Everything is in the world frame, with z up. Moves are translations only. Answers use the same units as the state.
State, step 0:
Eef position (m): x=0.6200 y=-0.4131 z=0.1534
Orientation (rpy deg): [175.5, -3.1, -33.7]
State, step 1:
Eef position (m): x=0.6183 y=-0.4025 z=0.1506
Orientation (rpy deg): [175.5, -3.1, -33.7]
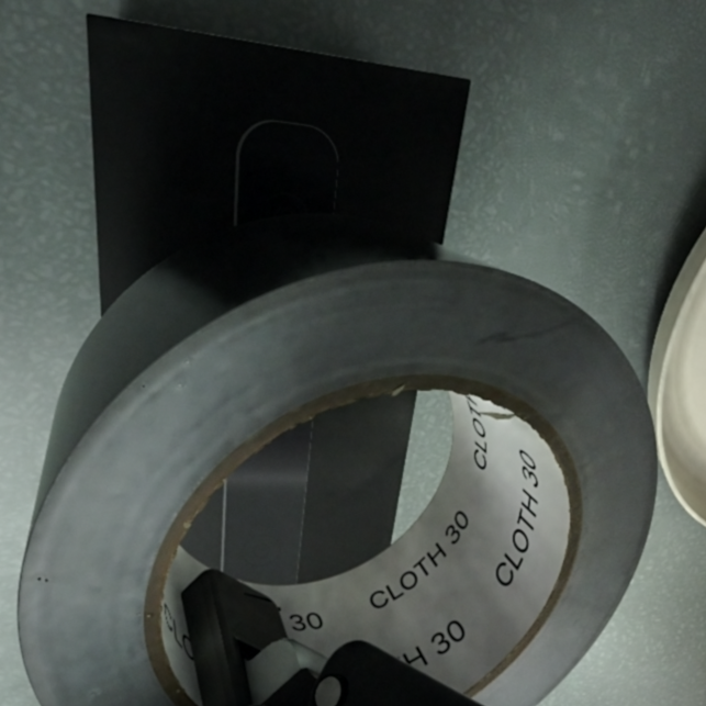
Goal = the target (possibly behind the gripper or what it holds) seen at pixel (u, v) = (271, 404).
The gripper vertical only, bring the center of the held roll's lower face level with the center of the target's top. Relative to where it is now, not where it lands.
x=0.0000 y=0.0000 z=-0.0532
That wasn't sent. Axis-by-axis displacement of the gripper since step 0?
x=-0.0017 y=0.0106 z=-0.0028
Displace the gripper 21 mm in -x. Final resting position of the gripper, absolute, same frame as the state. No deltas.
x=0.5973 y=-0.4025 z=0.1506
